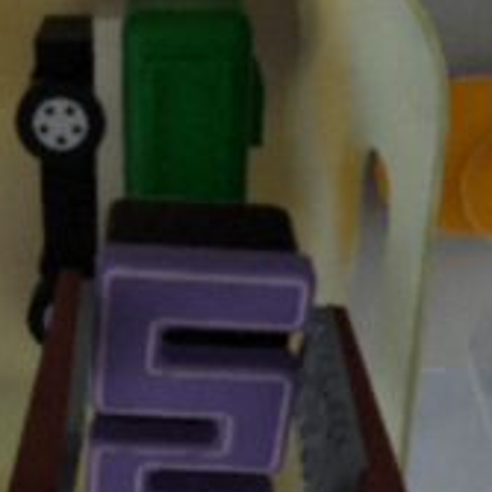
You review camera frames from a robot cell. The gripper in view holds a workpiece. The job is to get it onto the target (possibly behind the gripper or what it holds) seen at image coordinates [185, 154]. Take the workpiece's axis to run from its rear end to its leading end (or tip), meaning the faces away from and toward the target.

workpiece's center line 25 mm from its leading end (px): [190, 397]
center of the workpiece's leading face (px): [186, 321]
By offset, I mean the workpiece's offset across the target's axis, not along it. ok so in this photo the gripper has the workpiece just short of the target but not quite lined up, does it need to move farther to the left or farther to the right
farther to the right
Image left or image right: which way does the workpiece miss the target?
Image left
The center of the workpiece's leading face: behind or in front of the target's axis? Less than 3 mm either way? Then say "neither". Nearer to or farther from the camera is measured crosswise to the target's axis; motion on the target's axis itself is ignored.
behind
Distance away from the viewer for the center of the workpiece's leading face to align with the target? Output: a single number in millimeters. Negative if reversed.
-29
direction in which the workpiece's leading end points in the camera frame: [-0.02, -0.52, 0.85]
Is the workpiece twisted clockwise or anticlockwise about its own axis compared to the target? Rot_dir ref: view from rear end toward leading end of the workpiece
clockwise
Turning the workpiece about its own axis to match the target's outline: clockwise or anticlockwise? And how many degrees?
anticlockwise, 3.9°
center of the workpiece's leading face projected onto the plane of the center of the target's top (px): [183, 267]
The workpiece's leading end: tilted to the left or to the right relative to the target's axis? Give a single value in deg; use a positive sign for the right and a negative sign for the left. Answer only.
-0.7
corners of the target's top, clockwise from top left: [141, 58], [232, 58], [225, 242], [142, 242]
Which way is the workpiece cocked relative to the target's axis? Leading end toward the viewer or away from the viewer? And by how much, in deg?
toward, 6.5°
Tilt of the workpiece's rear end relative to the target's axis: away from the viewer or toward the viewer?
away
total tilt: 6.6°
